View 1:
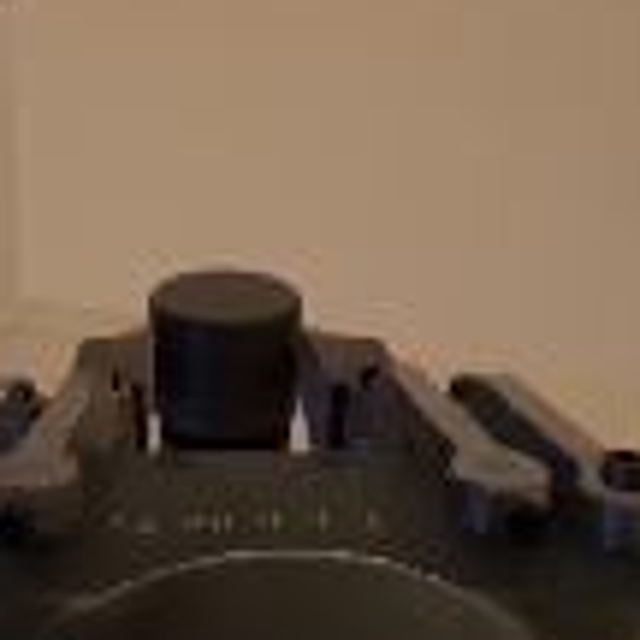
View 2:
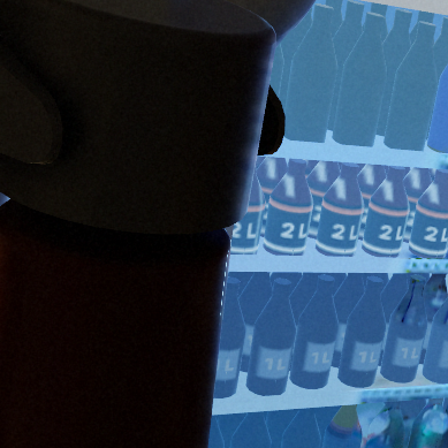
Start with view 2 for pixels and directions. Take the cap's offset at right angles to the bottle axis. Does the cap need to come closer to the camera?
Yes.
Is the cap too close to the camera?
No.
